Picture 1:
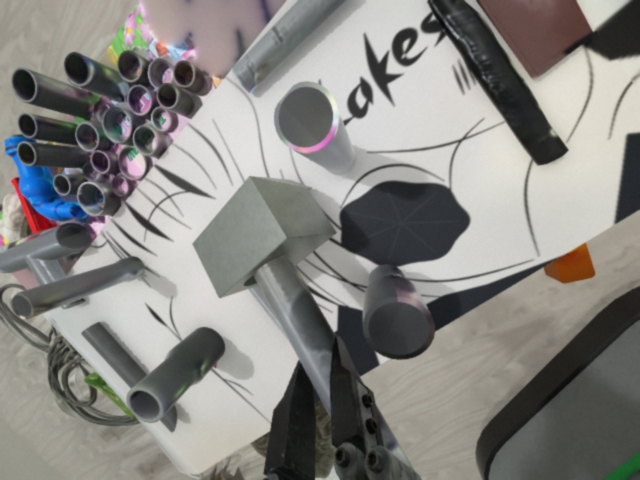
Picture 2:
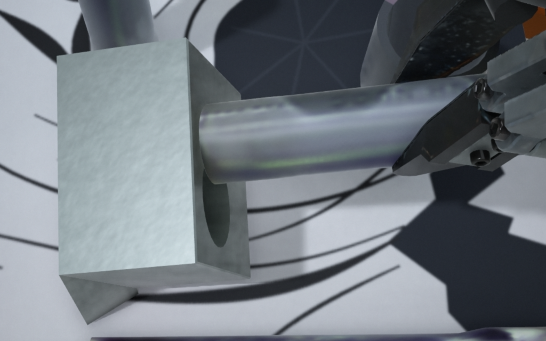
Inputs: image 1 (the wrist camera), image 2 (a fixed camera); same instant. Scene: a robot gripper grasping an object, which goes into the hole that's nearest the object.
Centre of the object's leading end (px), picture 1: (271, 265)
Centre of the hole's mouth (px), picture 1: (263, 274)
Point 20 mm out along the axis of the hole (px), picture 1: (277, 299)
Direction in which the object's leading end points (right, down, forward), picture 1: [-0.52, -0.83, 0.22]
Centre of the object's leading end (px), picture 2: (210, 144)
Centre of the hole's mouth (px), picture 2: (216, 200)
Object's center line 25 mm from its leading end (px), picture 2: (285, 136)
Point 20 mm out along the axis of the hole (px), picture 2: (275, 194)
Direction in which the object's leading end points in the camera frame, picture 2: [-0.97, 0.09, 0.21]
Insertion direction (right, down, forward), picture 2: [-0.97, 0.10, 0.21]
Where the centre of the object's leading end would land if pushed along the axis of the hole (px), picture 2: (207, 144)
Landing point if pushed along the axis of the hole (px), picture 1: (271, 264)
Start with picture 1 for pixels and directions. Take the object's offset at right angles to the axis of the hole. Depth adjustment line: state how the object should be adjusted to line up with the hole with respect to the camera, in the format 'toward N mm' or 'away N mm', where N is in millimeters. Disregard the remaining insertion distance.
away 17.5 mm
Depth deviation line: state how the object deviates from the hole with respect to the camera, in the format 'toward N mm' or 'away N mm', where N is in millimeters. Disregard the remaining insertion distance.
toward 17.5 mm
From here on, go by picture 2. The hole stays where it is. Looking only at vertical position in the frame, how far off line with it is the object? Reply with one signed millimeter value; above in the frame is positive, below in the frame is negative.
+18.7 mm
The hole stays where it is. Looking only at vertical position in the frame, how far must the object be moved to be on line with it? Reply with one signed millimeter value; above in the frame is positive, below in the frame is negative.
-18.7 mm
